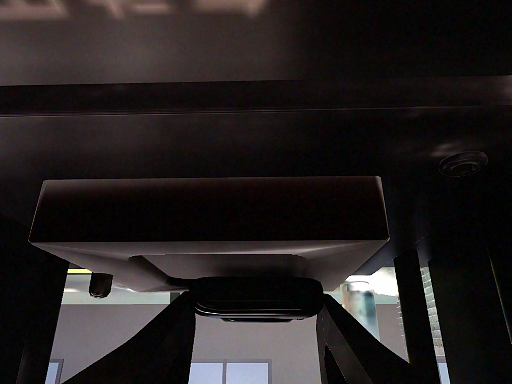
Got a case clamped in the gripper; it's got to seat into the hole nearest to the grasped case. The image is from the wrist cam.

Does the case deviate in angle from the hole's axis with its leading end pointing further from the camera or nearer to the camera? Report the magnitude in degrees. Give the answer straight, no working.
Nearer, 3.1 deg

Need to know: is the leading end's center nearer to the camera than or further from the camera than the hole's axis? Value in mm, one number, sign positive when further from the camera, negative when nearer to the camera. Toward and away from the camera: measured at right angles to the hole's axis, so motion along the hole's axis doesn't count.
6.8

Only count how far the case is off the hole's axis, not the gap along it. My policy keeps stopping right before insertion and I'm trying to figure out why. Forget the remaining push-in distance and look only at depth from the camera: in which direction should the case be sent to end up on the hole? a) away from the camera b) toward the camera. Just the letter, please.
b

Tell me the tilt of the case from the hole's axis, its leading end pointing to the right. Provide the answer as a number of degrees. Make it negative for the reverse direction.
0.6

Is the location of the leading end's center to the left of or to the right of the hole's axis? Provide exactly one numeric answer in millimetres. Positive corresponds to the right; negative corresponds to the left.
10.4
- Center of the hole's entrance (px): [224, 274]
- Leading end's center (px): [257, 285]
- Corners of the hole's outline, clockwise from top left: [116, 254], [310, 253], [296, 287], [169, 287]
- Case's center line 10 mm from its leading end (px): [256, 317]
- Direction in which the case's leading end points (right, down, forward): [0.01, -0.94, 0.35]
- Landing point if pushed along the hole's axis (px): [257, 278]
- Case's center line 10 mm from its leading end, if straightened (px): [257, 317]
